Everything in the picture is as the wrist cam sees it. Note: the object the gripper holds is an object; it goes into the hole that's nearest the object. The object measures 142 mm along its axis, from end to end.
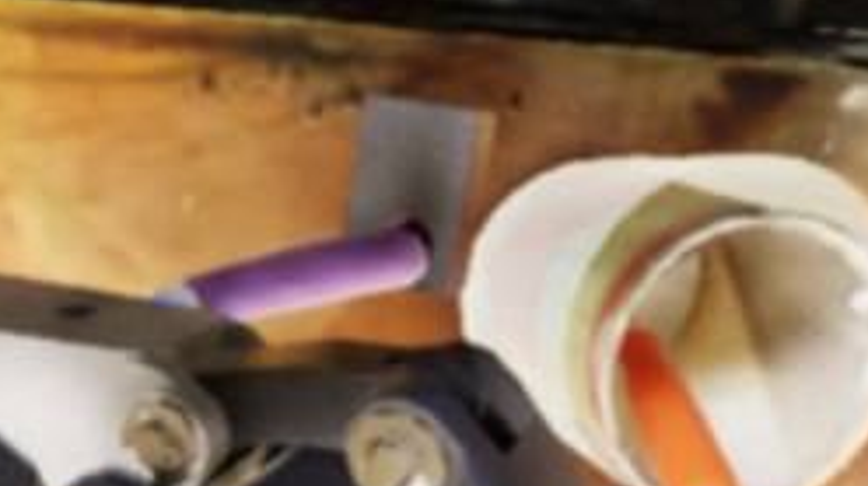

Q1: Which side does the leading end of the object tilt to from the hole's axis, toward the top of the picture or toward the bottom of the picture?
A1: up

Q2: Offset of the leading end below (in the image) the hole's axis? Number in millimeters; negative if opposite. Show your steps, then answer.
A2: Leading end at (405, 257), hole at (405, 245)
Gap along the axis ≈ 2.9 mm
Pushed straight in, it lands at (408, 256)
Its miss has a component of 11.5 px toward the bottom of the picture
Scale that way ≈ 4.2 px/mm
Offset = 11.5 / 4.2 = 2.7 mm
Answer: 2.7

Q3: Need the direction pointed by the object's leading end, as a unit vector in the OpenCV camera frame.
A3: [0.67, -0.08, 0.73]

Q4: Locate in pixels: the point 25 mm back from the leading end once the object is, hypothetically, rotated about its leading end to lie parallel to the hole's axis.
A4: (376, 267)
